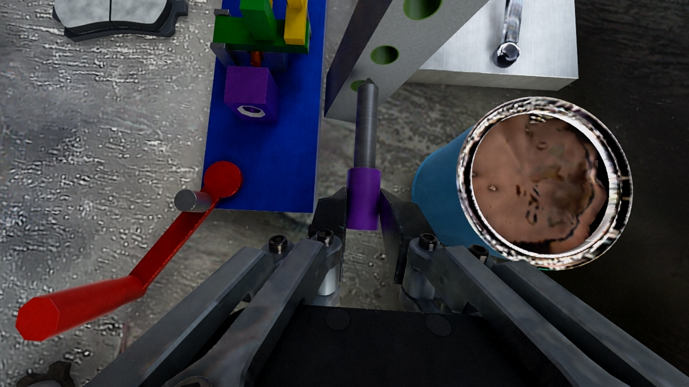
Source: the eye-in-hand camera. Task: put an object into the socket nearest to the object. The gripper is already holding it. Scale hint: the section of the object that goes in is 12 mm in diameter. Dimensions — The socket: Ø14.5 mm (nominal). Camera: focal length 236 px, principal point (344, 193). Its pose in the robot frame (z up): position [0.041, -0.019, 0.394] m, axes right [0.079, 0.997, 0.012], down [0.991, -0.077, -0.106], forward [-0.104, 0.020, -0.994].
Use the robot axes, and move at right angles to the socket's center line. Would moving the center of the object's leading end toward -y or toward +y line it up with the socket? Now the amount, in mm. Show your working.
Move to the right ≈ 8.4 mm, along [0.13, 0.98, 0.12]
Move further from the camera ≈ -3.6 mm, along [0.02, 0.12, -0.99]
y: 8.4 × 0.98 + -3.6 × 0.12 = 7.8 mm
So: +y, 7.8 mm

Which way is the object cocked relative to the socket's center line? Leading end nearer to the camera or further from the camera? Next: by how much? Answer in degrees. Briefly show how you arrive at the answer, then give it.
If it were straight, the object would be seen about 58° from end-on
It's seen about 59° from end-on
Its back end leans 59 - 58 = 1° further from the camera, so its leading end points nearer to the camera
So: Nearer, 1°

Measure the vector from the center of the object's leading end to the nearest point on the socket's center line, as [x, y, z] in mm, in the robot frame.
[1.0, 7.8, 4.6]

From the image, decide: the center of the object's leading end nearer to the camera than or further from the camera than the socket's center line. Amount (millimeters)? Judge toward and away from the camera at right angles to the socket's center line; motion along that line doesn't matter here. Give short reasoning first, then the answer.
Leading end at (368, 78), socket at (384, 55)
Gap along the axis ≈ 11.3 mm
Pushed straight in, it lands at (369, 60)
Its miss has a component of 4.3 px further from the camera
Scale that way ≈ 1.21 px/mm
Offset = 4.3 / 1.21 = 3.6 mm
So: Further, 3.6 mm

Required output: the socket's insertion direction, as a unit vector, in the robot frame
[-0.99, 0.13, 0.00]

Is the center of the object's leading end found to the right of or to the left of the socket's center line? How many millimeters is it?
Left, 8.4 mm

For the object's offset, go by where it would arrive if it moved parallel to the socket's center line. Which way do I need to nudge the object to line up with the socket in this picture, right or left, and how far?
Right, 8.4 mm

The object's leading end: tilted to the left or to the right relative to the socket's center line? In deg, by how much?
0°
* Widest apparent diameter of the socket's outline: 27 px
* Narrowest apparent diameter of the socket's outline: 18 px
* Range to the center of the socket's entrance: 15.3 cm
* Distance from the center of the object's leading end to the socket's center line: 9.1 mm
